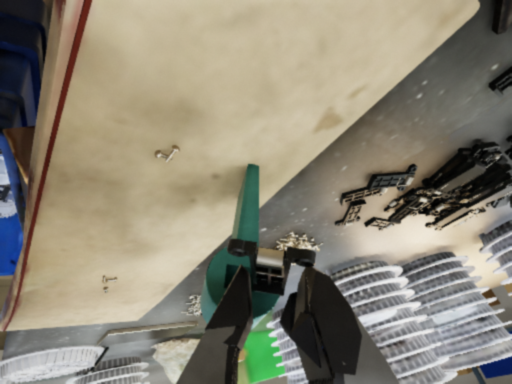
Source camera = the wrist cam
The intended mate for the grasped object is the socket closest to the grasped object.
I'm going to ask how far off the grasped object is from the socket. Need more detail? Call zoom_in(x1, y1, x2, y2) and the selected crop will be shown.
zoom_in(190, 200, 360, 370)
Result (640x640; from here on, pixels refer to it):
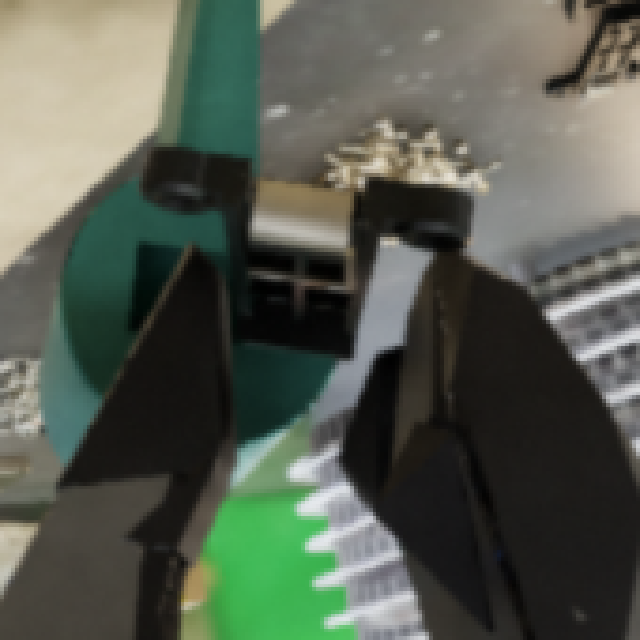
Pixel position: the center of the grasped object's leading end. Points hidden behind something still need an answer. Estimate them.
(297, 325)
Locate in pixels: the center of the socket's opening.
(207, 294)
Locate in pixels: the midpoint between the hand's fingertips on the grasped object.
(299, 256)
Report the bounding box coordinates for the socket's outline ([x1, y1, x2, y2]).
[127, 241, 282, 350]
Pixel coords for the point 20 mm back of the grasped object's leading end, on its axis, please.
(299, 286)
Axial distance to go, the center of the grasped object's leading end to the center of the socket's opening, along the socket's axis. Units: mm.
8.2 mm
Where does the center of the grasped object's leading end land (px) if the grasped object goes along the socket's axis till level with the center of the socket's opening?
(282, 345)
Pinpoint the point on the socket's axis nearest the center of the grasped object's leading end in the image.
(219, 272)
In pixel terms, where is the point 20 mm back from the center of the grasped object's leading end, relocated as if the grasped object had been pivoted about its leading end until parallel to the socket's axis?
(342, 267)
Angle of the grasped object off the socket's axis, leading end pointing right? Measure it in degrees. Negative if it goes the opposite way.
14.3
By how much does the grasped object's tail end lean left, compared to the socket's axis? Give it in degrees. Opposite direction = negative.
14.3
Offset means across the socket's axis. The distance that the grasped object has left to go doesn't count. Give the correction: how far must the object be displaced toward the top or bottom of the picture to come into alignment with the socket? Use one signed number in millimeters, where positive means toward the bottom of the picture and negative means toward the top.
-6.1 mm
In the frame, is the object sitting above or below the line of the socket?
Below
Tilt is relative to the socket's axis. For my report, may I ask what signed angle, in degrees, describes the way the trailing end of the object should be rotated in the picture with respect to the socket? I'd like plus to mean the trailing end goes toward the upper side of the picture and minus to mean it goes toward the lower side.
+6.9°
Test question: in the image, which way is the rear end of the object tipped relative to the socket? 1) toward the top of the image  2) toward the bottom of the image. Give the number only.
2
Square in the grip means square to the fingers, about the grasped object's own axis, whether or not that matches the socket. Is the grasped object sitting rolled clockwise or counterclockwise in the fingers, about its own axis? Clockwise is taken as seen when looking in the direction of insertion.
clockwise
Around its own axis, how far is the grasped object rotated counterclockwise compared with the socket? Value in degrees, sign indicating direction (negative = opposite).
-5.7
